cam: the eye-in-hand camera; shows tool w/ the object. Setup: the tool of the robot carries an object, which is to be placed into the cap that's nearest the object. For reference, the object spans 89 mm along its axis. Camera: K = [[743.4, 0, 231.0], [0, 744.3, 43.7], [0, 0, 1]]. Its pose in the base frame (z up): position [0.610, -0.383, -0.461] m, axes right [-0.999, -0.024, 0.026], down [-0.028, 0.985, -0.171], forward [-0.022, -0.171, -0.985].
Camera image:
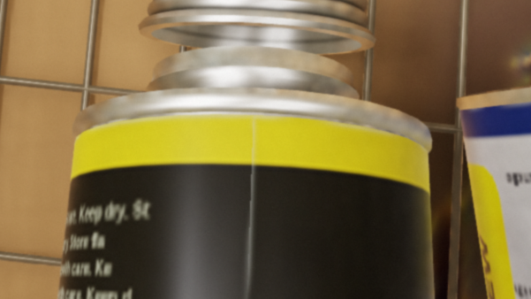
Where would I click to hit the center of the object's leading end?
(252, 78)
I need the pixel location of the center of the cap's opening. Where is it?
(255, 41)
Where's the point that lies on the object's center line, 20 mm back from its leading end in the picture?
(249, 178)
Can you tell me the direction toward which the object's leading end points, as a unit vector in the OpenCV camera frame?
[0.04, -0.94, 0.33]
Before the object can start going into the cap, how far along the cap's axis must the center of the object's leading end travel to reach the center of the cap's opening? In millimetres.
8.1 mm
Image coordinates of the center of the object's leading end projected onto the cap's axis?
(253, 80)
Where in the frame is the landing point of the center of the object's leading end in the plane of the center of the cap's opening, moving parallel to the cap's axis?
(255, 38)
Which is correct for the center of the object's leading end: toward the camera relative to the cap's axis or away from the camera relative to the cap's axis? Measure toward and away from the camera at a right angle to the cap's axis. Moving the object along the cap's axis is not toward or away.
Toward
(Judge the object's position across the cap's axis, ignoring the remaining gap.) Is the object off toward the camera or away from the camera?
toward the camera
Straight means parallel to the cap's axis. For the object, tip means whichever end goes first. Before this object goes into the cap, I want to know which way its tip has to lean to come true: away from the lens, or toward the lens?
Toward the lens
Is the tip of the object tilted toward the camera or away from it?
away
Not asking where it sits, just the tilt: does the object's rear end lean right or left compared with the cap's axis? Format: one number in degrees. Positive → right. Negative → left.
1
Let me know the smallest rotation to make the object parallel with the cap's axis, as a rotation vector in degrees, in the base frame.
[-12, 0, -1]
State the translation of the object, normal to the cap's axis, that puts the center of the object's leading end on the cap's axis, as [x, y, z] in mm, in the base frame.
[-0.5, -0.2, -4.7]
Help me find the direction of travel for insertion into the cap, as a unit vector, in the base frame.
[-0.04, -1.00, 0.05]
